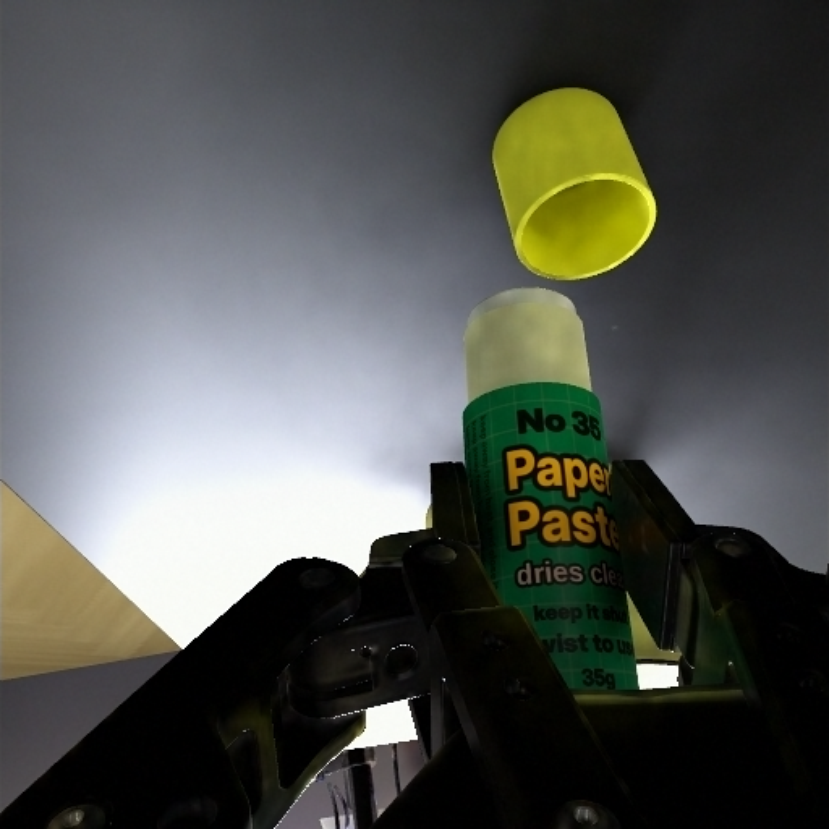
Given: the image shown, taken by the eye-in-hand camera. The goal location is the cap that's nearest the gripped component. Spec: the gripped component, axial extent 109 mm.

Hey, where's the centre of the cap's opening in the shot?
(585, 230)

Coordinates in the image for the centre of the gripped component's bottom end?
(521, 316)

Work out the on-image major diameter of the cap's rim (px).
134

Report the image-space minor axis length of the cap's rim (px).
88

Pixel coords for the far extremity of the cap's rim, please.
(594, 271)

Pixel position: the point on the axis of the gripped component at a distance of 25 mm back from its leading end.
(530, 414)

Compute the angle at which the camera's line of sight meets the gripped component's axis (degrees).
59

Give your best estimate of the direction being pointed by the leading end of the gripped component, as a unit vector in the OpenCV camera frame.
[-0.03, -0.91, 0.42]

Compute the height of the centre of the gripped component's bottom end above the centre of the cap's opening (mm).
4.9

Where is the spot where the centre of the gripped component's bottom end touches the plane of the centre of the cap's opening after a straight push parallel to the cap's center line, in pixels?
(517, 300)

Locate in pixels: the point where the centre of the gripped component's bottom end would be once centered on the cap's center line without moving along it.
(591, 247)

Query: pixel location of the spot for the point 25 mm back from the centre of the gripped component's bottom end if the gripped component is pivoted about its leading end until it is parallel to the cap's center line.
(544, 405)

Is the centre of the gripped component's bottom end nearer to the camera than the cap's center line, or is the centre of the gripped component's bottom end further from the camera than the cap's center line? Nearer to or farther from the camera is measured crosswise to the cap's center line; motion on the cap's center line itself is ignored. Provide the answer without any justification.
Further

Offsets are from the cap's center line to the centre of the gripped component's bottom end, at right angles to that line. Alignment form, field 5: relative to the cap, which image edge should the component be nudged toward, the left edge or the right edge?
Right edge

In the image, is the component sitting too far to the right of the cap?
No

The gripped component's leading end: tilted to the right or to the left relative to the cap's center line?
Right

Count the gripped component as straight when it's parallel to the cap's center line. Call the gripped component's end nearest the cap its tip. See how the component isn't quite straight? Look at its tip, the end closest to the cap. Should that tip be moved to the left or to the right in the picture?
Left

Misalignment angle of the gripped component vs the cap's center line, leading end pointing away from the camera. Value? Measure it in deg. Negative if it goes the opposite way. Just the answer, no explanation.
-6
